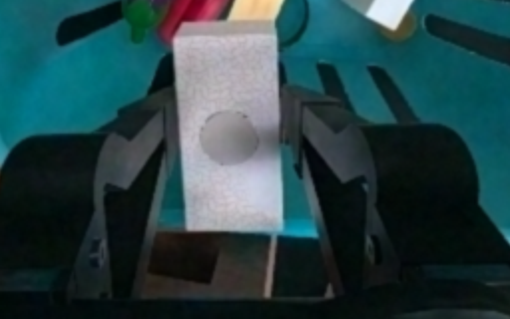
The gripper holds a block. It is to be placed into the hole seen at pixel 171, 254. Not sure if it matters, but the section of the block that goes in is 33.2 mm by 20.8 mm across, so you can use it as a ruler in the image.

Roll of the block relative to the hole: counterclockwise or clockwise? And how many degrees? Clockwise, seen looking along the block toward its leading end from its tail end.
counterclockwise, 7°
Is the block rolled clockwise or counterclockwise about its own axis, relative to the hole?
counterclockwise
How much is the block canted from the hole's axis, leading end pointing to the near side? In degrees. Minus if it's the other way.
-1
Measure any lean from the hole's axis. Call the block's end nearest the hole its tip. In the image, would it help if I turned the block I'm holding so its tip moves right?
No
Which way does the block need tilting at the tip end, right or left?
Left
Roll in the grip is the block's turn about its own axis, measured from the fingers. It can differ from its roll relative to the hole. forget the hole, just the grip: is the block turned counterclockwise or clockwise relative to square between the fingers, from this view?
clockwise
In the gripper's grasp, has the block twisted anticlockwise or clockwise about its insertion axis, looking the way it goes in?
Clockwise
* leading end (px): [235, 211]
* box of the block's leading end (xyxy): [185, 193, 283, 232]
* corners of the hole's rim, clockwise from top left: [138, 228], [222, 241], [210, 284], [116, 267]
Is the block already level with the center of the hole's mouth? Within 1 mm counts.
no
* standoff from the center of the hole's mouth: 17.4 mm
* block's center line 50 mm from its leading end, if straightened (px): [238, 77]
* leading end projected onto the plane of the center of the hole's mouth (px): [233, 256]
